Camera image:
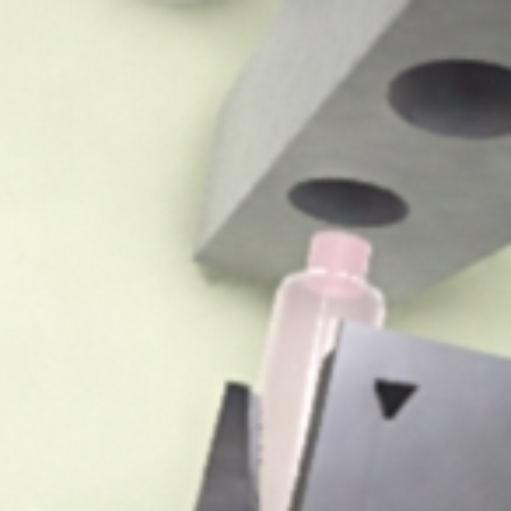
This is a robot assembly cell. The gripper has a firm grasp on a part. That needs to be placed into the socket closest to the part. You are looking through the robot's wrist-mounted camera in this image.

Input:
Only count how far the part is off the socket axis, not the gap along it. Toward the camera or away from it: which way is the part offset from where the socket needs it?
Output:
Toward

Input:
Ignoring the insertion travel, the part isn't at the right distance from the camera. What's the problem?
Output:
It's too close to the camera.

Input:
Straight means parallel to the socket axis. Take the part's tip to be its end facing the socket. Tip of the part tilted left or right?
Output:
Right

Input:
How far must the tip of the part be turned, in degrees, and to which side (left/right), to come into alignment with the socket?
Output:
2 degrees, left

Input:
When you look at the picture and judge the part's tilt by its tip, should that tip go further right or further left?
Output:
The tip should go further left.
